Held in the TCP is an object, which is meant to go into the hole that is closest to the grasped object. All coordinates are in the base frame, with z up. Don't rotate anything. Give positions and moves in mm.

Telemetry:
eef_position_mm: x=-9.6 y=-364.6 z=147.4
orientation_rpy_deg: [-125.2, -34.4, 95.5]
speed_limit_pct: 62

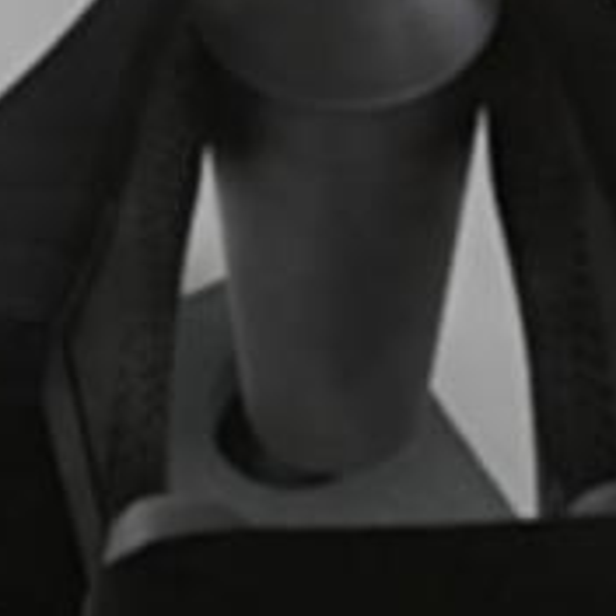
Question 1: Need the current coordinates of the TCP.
x=-9.6 y=-364.6 z=147.4
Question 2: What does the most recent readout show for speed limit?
62%
